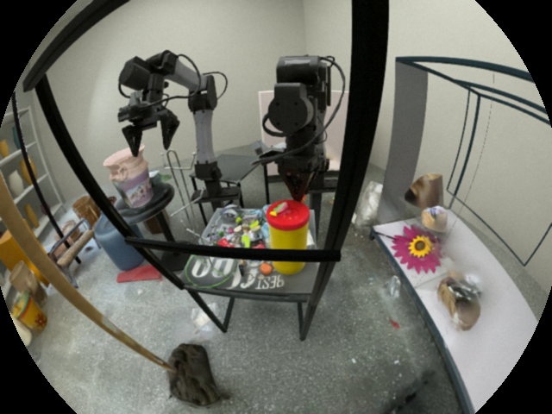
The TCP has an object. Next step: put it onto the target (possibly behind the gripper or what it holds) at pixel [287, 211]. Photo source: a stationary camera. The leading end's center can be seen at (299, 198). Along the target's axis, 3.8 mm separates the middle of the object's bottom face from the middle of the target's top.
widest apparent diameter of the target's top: 43 px
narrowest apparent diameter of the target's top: 26 px
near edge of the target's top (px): (287, 225)
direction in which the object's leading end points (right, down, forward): [0.05, 0.82, 0.57]
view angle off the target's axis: 54°
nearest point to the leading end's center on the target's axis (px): (287, 209)
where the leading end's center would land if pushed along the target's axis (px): (299, 199)
